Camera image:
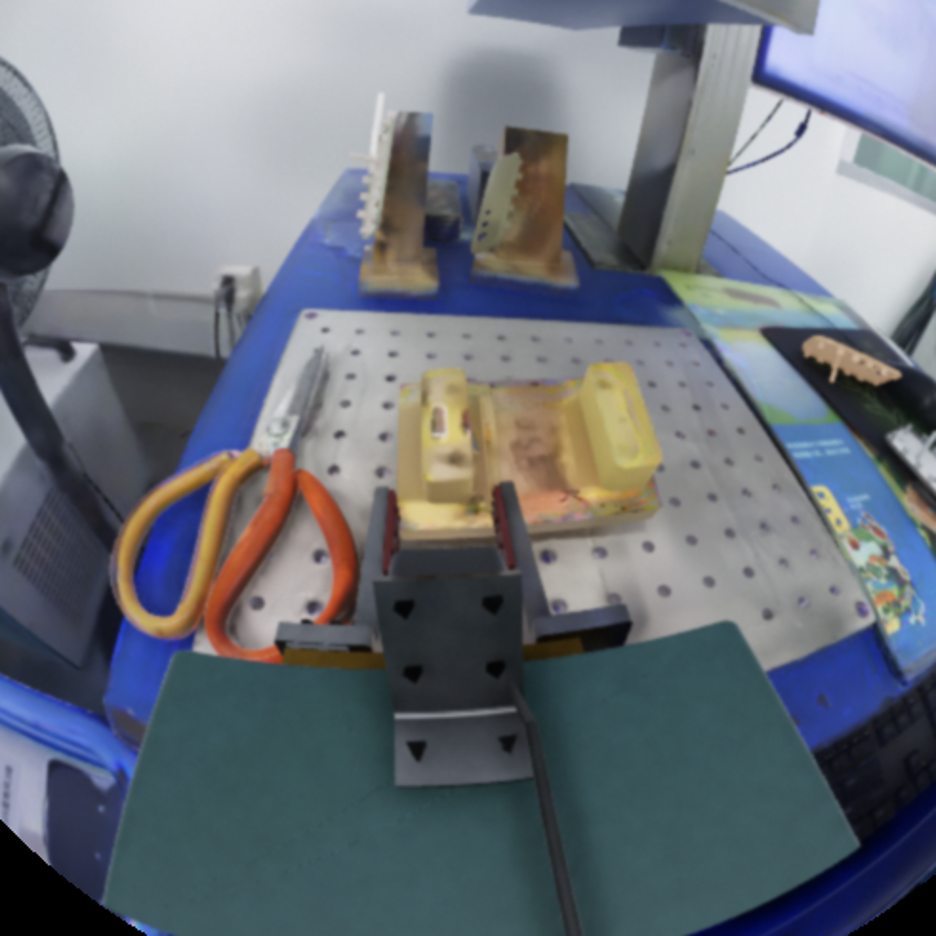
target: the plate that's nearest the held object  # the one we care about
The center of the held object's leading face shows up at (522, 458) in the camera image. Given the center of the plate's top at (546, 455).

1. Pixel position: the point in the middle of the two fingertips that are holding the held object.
(445, 502)
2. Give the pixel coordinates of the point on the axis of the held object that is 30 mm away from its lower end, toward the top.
(530, 421)
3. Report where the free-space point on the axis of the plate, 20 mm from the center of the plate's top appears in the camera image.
(554, 427)
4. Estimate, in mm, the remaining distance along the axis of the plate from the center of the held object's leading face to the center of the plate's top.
18 mm
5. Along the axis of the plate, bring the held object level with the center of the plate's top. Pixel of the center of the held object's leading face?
(516, 482)
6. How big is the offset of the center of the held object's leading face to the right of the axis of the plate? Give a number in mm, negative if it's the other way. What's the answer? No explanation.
-11
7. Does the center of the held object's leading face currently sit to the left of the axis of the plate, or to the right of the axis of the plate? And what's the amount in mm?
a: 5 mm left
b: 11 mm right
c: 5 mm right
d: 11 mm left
d
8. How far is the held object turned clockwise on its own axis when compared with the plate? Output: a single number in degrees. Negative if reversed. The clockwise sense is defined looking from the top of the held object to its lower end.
0
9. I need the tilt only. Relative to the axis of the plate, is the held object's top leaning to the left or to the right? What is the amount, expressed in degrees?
0°
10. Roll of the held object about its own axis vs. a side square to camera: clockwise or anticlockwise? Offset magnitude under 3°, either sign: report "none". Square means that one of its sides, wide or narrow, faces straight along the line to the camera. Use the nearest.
Anticlockwise
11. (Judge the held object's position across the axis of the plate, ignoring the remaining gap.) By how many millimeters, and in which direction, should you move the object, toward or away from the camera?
23 mm away from the camera
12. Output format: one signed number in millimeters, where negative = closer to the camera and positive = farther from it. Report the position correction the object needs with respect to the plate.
23
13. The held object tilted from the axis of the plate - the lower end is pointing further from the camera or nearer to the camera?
Further
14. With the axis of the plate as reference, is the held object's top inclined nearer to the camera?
Yes
